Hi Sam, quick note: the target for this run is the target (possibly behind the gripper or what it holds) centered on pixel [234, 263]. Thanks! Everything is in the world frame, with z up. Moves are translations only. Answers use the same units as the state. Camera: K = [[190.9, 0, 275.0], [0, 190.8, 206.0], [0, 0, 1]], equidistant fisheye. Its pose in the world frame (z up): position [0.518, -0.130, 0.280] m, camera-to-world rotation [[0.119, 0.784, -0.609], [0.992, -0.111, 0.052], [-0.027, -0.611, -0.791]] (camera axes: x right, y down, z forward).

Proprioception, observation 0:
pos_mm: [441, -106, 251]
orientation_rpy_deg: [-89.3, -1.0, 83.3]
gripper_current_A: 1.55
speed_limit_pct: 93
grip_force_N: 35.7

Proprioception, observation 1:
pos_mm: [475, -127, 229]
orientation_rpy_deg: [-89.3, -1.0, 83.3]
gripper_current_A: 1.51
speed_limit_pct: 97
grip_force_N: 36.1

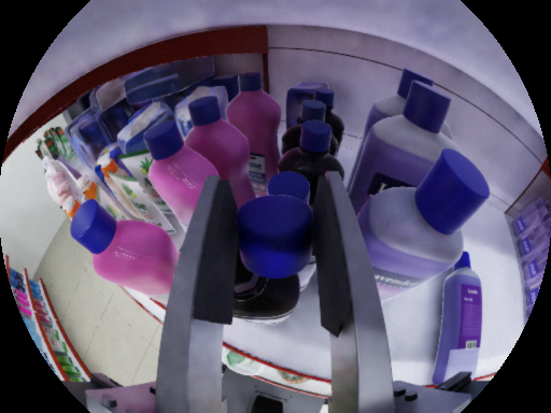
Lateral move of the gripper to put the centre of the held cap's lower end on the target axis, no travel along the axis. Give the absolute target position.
[472, -147, 229]
